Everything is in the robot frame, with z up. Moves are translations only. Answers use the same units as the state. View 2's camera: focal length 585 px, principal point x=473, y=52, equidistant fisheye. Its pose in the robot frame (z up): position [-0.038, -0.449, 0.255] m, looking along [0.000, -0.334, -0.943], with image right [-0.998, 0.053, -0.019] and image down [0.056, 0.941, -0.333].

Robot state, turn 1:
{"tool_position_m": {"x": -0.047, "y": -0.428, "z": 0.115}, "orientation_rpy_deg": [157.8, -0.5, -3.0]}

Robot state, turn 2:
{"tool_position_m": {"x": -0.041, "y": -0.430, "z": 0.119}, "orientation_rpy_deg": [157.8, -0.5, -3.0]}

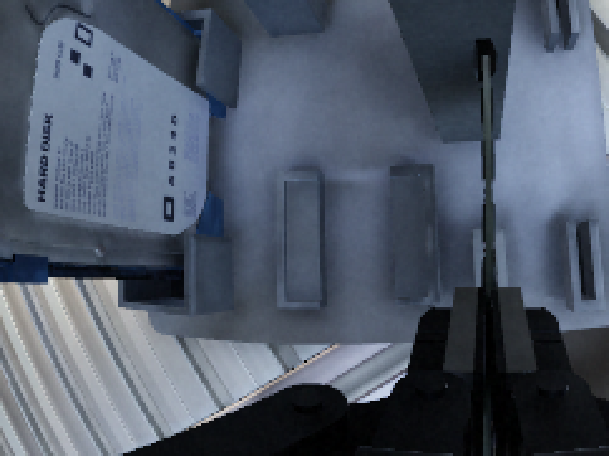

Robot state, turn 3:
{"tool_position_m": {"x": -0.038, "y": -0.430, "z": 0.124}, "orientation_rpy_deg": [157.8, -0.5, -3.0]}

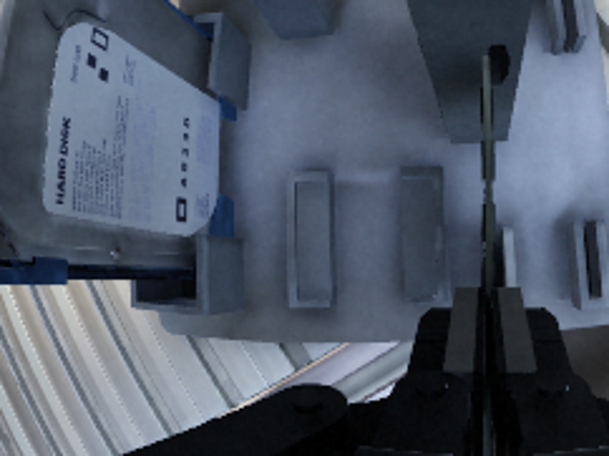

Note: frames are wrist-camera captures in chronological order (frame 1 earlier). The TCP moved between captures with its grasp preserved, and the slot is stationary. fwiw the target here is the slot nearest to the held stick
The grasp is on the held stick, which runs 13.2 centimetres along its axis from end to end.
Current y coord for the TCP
-0.430 m
